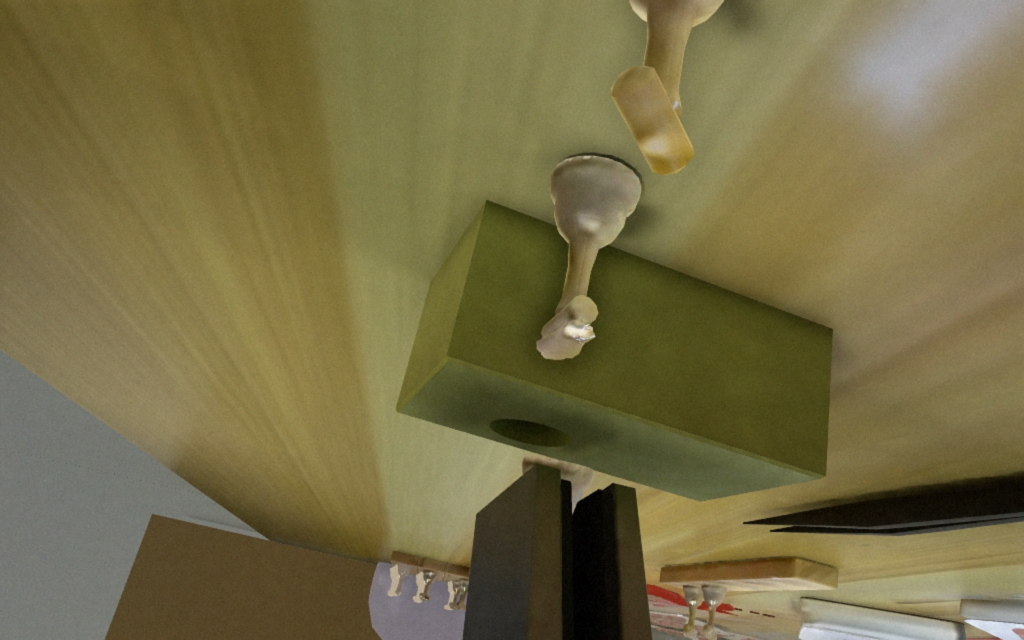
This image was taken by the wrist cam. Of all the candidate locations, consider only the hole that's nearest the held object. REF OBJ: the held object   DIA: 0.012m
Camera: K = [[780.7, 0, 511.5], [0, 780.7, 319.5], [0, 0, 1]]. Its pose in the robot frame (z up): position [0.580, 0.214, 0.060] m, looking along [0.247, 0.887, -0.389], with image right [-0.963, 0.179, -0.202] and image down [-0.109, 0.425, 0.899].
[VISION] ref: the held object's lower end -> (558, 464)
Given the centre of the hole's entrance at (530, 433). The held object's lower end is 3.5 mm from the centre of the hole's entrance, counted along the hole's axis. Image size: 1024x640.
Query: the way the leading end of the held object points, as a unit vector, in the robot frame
[-0.01, -0.12, -0.99]

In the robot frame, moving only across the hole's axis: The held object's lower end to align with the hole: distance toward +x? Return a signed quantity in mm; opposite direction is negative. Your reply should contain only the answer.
+5.0

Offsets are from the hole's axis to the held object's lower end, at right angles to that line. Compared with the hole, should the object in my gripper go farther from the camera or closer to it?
It should go closer to the camera.
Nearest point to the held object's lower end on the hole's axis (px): (526, 453)

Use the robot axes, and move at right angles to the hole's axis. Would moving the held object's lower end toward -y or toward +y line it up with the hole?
-y

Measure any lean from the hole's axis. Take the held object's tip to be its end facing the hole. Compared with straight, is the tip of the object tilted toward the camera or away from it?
The tip is tilted 7.0° toward the camera.
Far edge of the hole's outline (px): (529, 444)
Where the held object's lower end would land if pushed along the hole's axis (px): (562, 444)

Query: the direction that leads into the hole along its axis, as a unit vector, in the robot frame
[0.00, 0.00, -1.00]
